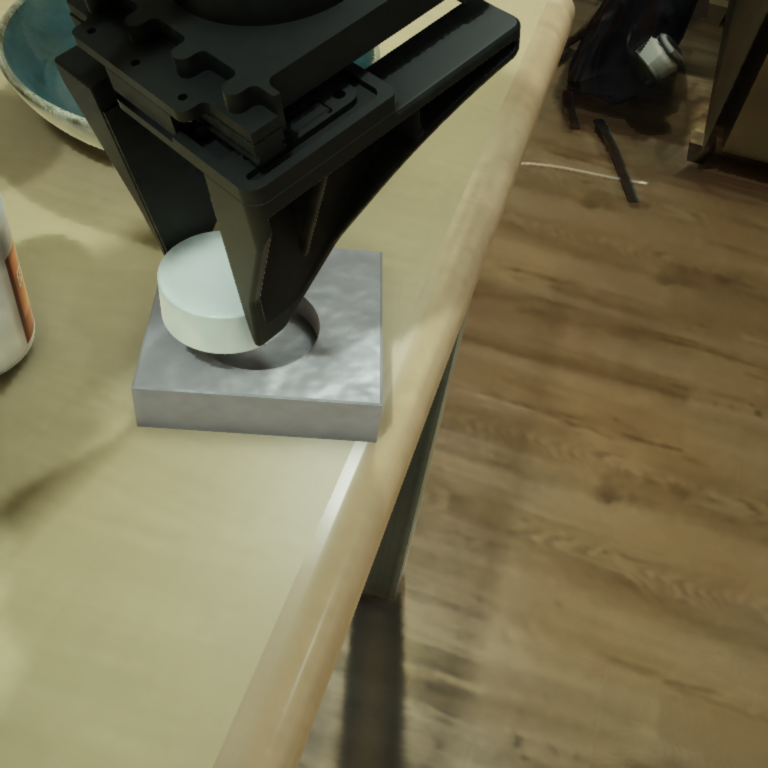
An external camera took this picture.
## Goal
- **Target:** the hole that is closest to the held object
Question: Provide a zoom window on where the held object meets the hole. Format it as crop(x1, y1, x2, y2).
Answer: crop(100, 190, 390, 480)
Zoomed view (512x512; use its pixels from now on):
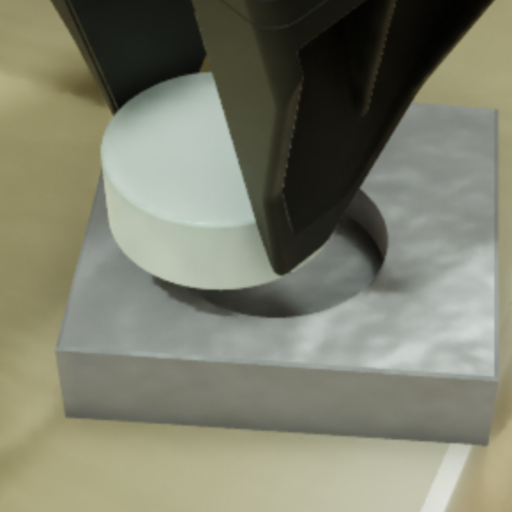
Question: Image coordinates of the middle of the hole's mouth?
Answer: [276, 235]
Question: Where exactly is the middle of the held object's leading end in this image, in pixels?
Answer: [224, 208]
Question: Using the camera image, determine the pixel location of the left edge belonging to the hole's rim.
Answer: [162, 236]
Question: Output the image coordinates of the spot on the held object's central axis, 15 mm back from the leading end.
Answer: [220, 151]
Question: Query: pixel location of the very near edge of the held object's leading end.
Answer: [224, 290]
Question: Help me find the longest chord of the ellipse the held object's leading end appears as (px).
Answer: 229 px
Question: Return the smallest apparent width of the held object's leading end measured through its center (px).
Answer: 156 px
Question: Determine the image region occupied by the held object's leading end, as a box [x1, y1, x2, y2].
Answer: [108, 134, 337, 290]
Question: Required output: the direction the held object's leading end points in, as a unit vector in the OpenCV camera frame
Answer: [-0.09, 0.66, 0.74]
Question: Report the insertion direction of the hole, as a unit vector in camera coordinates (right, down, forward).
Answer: [-0.11, 0.67, 0.74]
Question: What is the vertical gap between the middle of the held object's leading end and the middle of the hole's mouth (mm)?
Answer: 15.6 mm
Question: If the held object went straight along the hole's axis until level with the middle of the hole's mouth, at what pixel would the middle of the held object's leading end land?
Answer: [226, 264]
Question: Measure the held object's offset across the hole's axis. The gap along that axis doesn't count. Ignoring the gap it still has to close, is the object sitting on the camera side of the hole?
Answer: Yes
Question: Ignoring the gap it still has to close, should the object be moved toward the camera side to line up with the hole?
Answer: No
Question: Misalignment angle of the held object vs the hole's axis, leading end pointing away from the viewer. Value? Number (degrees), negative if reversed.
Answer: 0
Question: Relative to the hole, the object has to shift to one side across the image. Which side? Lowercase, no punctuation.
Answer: right
